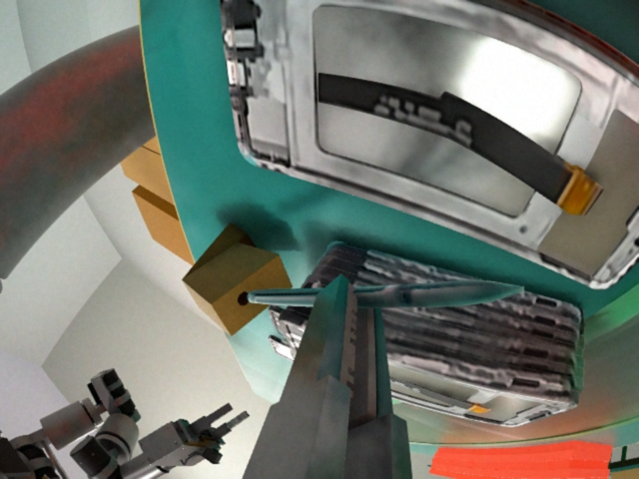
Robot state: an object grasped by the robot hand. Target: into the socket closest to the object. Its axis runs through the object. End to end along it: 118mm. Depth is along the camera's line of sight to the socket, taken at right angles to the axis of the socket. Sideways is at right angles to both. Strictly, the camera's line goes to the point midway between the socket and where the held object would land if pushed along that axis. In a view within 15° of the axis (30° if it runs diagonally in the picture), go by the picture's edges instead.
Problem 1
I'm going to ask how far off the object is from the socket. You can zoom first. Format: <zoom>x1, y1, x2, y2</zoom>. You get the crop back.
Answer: <zoom>190, 250, 290, 350</zoom>
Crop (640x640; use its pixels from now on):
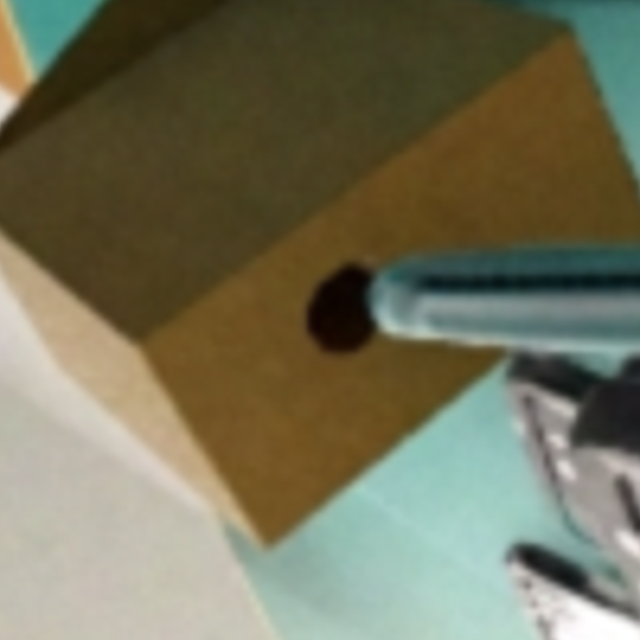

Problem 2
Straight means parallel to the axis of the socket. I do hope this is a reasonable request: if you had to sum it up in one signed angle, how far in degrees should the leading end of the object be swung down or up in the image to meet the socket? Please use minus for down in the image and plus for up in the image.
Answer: +13°

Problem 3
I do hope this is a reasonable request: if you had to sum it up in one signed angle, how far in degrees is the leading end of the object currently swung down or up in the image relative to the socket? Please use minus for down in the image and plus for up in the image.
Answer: -13°

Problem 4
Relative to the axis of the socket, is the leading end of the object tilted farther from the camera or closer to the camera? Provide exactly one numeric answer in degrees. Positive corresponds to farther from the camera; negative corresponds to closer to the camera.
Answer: 9

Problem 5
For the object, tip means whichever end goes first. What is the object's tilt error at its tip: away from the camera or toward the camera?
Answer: The tip is off by 9° away from the camera.

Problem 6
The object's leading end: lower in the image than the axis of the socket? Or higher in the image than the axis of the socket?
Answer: Higher

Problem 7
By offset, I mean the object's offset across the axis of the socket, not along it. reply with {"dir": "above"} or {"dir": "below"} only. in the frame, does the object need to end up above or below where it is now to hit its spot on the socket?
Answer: {"dir": "below"}

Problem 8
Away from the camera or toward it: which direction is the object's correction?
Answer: Away from the camera.

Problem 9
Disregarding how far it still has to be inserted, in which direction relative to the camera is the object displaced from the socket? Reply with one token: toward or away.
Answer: toward
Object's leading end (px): (395, 291)
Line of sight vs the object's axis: 30°
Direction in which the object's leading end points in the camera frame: [-0.69, 0.15, 0.71]
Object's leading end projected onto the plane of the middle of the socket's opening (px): (333, 256)
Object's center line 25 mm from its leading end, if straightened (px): (584, 392)
